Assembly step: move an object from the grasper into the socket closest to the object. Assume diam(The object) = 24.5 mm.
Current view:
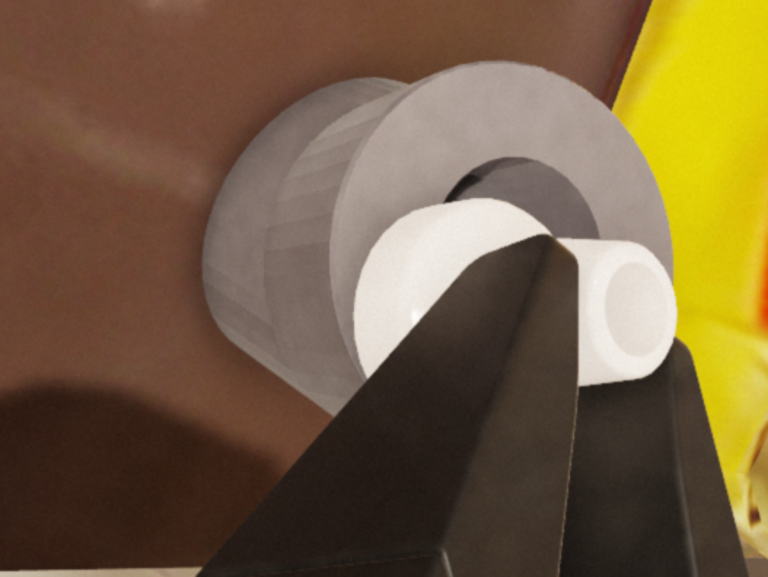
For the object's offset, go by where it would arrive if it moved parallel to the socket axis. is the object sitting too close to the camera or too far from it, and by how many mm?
too close to the camera, 16.9 mm

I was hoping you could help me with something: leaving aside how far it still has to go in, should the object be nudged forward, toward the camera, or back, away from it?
back

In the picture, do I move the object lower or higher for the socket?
Move it higher in the picture.

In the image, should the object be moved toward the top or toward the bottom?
Top

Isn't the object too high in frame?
No

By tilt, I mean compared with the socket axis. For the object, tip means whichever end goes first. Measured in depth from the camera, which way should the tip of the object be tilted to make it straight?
Away from the camera

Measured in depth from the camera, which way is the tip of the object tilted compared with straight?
Toward the camera

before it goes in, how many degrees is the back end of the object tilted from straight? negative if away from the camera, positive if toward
-10°
